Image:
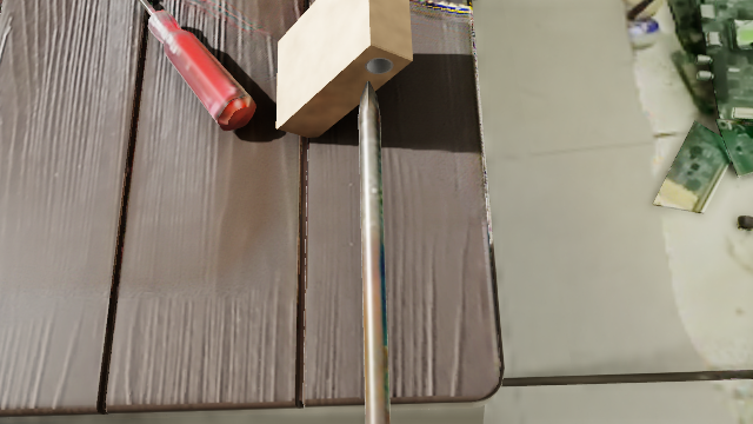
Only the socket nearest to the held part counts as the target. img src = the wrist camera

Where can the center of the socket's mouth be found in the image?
(379, 66)
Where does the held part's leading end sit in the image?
(368, 81)
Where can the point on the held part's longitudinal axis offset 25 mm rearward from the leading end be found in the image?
(371, 170)
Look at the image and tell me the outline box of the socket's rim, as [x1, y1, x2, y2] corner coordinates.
[366, 58, 391, 73]
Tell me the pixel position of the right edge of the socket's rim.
(391, 65)
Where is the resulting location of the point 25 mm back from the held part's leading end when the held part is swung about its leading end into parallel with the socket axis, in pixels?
(371, 166)
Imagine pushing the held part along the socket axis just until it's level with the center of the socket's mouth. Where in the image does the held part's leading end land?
(367, 62)
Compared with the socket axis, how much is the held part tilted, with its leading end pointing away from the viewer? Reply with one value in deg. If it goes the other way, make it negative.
-5
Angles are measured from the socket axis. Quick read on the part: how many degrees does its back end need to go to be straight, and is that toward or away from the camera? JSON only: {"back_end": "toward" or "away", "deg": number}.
{"back_end": "toward", "deg": 5}
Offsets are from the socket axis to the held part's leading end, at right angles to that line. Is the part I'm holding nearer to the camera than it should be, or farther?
It's nearer than it should be.
